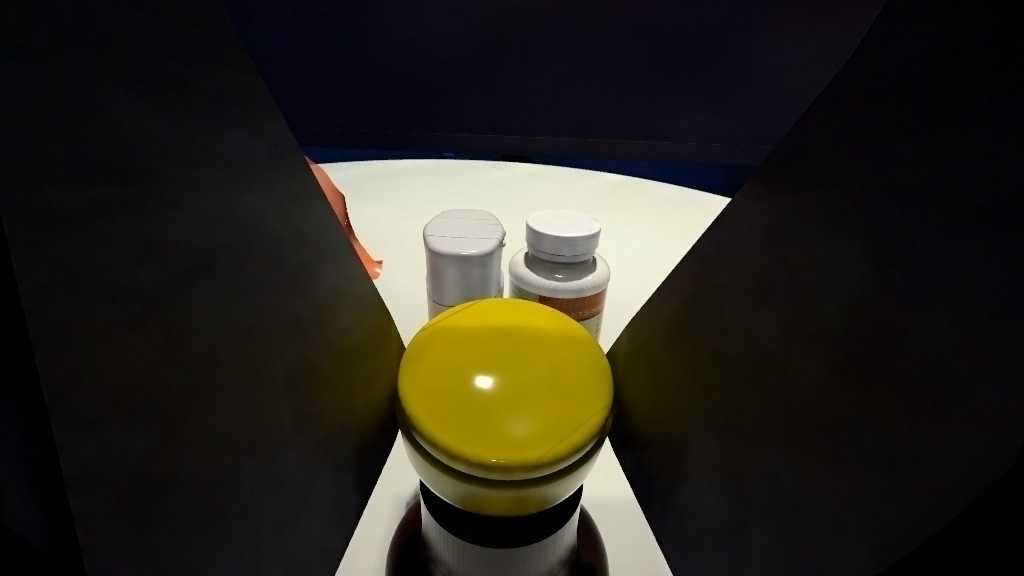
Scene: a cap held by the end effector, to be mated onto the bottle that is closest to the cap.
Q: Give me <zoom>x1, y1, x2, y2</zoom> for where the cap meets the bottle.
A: <zoom>330, 196, 710, 576</zoom>
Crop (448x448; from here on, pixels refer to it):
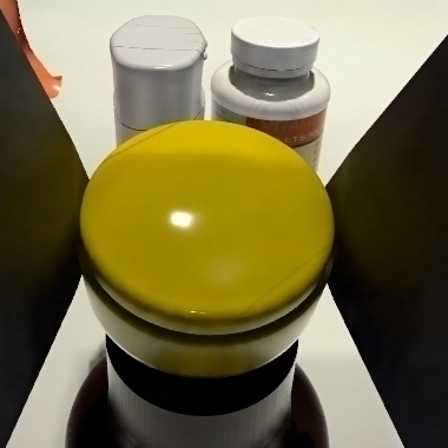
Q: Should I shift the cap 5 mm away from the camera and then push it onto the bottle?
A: Not yet. That move goes the wrong way. Swing the cap's back end 12.8 deg away from the camera, pivoting on its bottom. Move the cap 5 mm towards the camera. Then guide it straight on.
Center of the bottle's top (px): (202, 326)
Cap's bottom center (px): (203, 261)
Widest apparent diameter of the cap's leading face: 236 px
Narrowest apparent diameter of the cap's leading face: 203 px
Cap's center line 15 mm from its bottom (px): (208, 204)
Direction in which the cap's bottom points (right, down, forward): [-0.06, 0.75, 0.66]
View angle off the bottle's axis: 41.2 deg
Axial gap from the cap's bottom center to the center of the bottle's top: 10 mm
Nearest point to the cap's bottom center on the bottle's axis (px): (204, 284)
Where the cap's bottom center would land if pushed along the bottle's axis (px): (202, 302)
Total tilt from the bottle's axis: 12.9 deg
